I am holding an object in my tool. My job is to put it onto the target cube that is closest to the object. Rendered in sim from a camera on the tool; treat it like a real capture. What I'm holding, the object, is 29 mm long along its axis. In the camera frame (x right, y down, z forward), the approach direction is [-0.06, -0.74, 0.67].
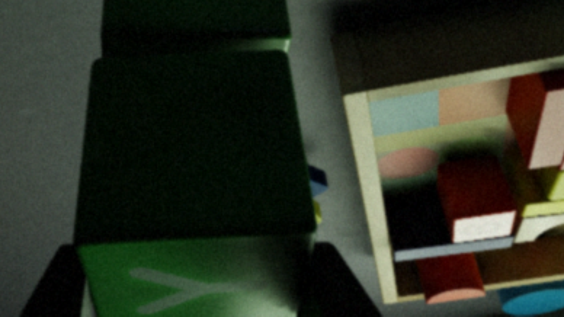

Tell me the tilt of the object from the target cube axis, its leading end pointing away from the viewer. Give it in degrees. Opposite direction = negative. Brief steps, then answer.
If it were straight, the object would be seen about 57° from end-on
It's seen about 52° from end-on
Its back end leans 57 - 52 = 5° toward the viewer, so its leading end points away from the viewer
=> 5
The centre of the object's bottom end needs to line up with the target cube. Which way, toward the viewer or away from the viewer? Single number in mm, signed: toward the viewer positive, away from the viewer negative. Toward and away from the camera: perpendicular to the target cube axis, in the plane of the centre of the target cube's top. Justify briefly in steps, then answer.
Leading end at x=193, y=111, target cube at x=192, y=90
Gap along the axis ≈ 3.9 mm
Pushed straight on, it lands at x=192, y=91
Its miss has a component of 1.2 px away from the viewer
Scale that way ≈ 3.5 px/mm
Offset = 1.2 / 3.5 = 0.3 mm
=> 0.3
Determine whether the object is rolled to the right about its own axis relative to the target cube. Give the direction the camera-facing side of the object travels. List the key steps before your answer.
Across its leading end, its midline runs from x=102, y=115 to x=283, y=106
Matched to the target cube, that would run from x=101, y=110 to x=282, y=111
So it's rolled about 5° to the left
=> no
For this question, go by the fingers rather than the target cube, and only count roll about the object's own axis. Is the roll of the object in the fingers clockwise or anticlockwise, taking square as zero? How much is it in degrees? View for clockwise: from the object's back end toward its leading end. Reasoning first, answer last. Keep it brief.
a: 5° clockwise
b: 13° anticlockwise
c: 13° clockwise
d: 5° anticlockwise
Across its leading end, its midline runs from x=102, y=115 to x=283, y=106
Square in the fingers, that would run from x=101, y=110 to x=282, y=111
So it's rolled about 5° anticlockwise
=> d
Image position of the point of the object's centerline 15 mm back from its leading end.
x=196, y=193
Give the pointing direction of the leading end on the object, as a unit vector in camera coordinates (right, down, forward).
[-0.06, -0.69, 0.72]
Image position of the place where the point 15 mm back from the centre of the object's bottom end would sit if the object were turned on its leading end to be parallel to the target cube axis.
x=196, y=197
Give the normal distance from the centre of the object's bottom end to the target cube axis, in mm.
0.3
